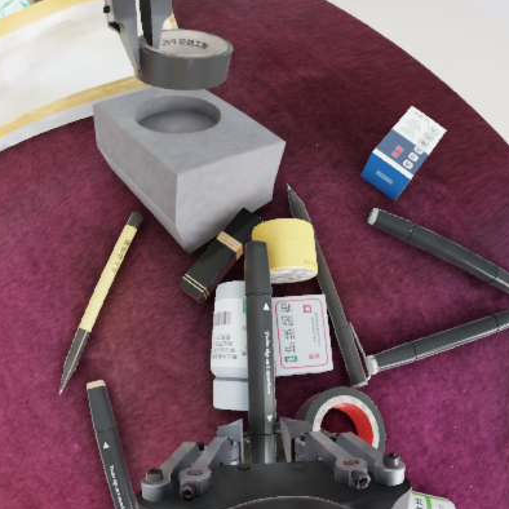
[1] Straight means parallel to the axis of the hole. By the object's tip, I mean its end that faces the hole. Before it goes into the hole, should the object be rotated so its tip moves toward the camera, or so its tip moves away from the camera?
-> It should be rotated so its tip moves toward the camera.
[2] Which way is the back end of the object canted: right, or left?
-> It's canted right.
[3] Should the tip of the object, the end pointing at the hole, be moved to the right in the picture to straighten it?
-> Yes
